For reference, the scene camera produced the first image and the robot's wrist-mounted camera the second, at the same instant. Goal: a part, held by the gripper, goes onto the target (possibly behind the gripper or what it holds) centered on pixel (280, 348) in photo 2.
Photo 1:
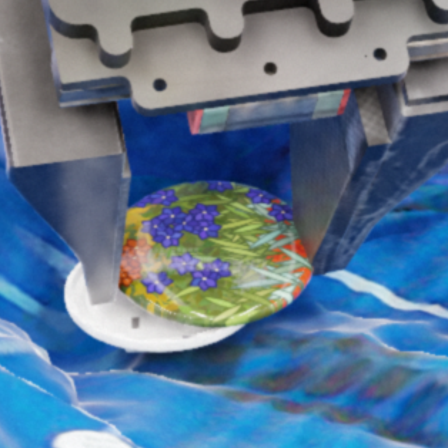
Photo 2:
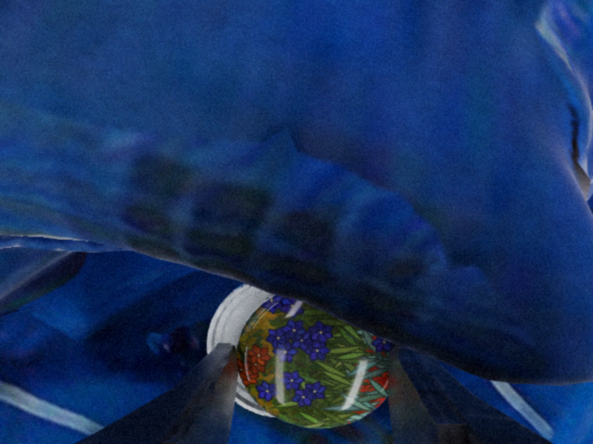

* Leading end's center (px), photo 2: (317, 356)
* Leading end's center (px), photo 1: (211, 257)
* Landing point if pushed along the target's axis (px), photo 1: (212, 277)
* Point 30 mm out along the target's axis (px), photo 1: (156, 162)
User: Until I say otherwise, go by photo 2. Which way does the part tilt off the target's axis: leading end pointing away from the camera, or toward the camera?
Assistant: Toward
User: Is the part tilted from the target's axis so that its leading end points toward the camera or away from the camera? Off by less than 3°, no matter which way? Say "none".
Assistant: Toward
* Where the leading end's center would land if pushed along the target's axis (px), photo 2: (318, 349)
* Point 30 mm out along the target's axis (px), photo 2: (269, 399)
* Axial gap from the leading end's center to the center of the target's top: 5 mm
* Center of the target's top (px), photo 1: (163, 284)
